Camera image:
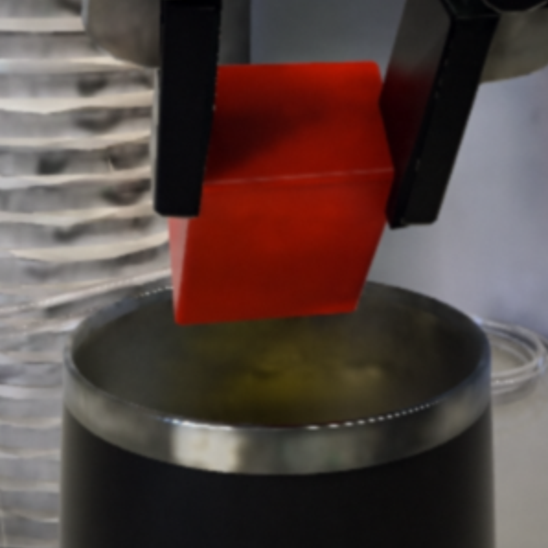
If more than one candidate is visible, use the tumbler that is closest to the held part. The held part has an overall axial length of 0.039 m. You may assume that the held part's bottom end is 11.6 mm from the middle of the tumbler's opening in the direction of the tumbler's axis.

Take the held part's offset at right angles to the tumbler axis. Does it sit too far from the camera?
Yes.
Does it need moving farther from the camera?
No.
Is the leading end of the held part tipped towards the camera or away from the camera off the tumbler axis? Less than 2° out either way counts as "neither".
Away
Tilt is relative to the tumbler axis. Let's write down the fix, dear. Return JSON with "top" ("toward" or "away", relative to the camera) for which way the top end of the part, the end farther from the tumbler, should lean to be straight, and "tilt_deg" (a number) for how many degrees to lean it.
{"top": "away", "tilt_deg": 27}
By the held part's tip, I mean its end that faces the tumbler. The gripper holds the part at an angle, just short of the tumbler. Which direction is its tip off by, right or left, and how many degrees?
Left, 8 degrees
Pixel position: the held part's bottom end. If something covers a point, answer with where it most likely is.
[258, 265]
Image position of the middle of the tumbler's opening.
[272, 337]
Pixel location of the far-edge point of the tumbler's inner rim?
[271, 275]
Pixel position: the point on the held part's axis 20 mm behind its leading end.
[273, 187]
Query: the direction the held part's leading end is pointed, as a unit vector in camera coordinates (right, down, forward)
[-0.09, 0.71, 0.70]
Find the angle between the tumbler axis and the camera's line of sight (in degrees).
68
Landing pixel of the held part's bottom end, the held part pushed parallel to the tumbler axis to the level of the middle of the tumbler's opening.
[258, 321]
